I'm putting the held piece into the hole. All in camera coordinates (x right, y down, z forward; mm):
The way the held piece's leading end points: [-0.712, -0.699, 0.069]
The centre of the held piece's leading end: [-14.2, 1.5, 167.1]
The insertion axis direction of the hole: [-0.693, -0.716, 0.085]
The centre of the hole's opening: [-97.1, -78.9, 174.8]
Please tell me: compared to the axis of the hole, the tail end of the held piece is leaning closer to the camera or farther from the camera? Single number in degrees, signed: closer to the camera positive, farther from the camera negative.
-1
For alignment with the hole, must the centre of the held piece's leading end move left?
yes
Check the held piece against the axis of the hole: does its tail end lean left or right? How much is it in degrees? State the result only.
2° right
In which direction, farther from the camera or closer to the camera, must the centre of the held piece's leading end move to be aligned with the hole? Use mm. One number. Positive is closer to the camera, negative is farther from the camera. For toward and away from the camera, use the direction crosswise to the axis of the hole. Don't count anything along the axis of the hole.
1.9
